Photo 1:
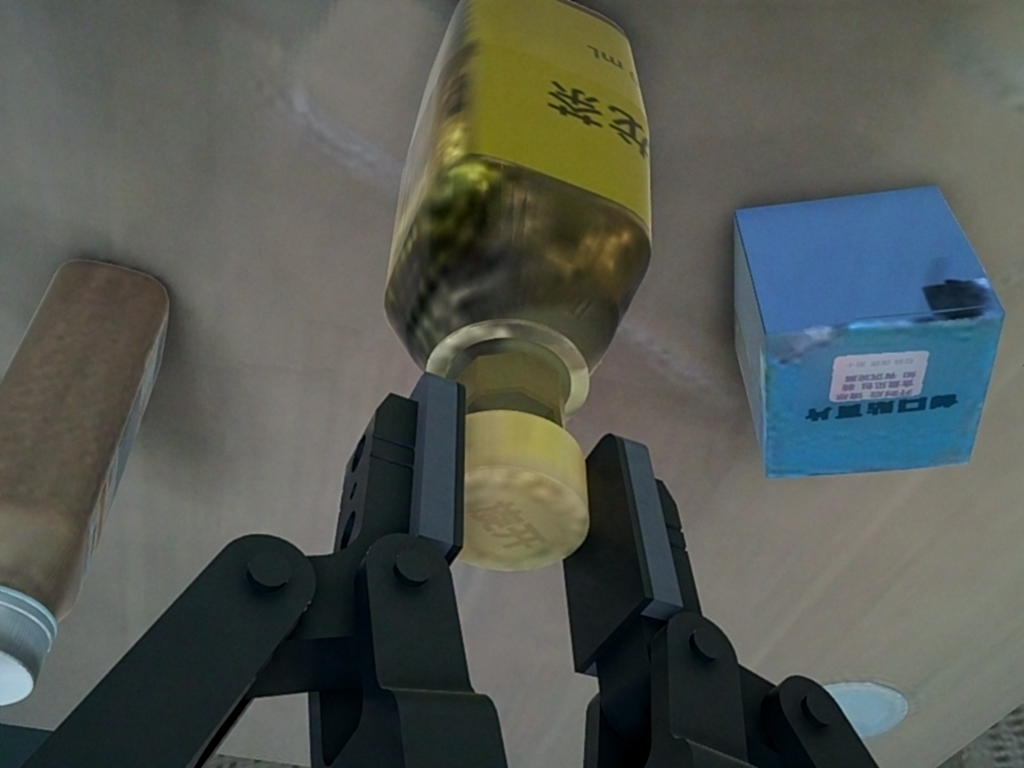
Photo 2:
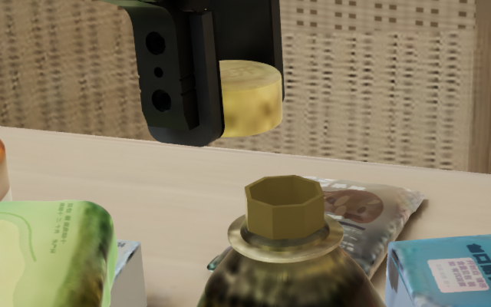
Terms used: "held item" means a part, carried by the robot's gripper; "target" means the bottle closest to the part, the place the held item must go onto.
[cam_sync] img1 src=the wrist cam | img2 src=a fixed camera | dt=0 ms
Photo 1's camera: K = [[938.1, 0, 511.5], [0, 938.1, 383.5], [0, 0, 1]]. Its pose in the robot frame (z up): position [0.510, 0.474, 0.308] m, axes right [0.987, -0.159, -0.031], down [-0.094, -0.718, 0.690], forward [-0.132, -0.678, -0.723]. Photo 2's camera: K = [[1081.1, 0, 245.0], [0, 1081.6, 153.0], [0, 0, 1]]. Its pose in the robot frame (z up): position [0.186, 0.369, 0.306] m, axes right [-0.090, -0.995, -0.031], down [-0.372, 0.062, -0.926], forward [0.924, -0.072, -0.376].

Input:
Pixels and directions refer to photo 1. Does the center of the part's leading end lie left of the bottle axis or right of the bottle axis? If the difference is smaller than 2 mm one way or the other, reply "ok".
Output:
ok
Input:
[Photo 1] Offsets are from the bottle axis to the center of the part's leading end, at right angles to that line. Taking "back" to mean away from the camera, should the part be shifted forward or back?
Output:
back
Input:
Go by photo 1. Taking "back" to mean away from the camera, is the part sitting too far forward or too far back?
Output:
too far forward
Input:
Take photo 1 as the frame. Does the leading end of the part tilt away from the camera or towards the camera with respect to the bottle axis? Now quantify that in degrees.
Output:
Towards, 2°
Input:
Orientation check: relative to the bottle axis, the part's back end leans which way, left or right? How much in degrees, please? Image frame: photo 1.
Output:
0°
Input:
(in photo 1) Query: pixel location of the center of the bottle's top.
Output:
(507, 427)
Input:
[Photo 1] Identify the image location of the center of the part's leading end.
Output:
(502, 461)
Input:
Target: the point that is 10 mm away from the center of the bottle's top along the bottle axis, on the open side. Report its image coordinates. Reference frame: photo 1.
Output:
(505, 463)
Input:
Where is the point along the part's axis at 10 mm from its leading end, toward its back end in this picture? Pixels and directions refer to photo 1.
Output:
(500, 506)
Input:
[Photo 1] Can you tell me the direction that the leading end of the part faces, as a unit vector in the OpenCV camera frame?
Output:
[0.03, -0.71, 0.70]
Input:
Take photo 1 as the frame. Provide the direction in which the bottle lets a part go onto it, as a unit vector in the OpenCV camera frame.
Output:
[0.03, -0.69, 0.72]
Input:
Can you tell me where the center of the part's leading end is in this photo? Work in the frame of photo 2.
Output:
(231, 120)
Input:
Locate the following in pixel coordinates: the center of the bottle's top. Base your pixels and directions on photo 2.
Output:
(283, 190)
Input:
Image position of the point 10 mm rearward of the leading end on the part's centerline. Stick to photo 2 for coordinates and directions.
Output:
(231, 88)
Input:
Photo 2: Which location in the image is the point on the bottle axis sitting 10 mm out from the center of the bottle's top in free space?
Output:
(283, 160)
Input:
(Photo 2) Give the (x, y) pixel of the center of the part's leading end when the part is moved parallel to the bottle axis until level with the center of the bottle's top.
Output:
(234, 190)
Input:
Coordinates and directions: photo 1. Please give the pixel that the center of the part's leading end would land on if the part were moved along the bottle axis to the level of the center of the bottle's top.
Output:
(507, 375)
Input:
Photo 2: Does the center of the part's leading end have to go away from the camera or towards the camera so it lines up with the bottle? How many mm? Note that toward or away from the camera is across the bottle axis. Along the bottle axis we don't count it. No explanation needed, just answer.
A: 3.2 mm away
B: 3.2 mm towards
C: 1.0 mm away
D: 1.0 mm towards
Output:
D
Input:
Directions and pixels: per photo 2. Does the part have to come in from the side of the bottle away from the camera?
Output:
Yes
